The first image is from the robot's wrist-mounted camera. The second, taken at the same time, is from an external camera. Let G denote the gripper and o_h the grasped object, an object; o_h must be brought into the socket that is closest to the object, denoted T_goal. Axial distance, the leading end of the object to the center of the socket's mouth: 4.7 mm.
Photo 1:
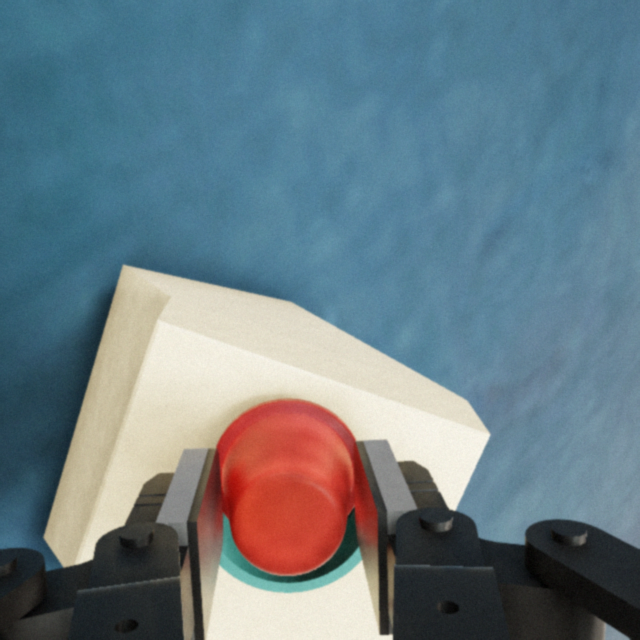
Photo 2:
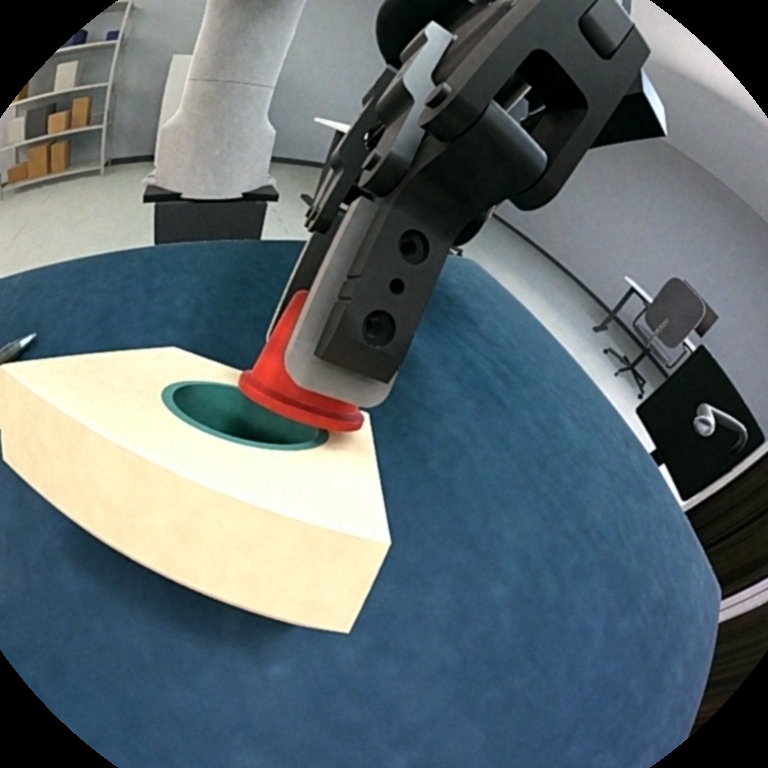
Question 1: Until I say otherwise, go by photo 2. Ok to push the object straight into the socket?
No. Swing the object's back end 3.1° left, pivoting on its leading end. Move the object 12.7 mm left and 2.8 mm toward the camera. Then guide it straight in.
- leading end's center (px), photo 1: (287, 470)
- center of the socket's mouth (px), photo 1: (290, 512)
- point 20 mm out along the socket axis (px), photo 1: (291, 560)
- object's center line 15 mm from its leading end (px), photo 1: (288, 499)
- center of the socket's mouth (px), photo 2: (246, 409)
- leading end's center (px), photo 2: (300, 403)
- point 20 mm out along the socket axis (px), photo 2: (268, 330)
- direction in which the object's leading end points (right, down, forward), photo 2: [-0.37, 0.93, 0.07]
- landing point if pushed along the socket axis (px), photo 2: (295, 420)
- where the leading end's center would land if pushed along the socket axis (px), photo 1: (287, 461)
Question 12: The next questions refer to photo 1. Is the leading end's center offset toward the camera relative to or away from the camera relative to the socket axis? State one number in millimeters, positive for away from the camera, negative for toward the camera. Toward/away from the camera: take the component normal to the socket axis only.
-13.1
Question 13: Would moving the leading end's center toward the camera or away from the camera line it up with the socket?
away
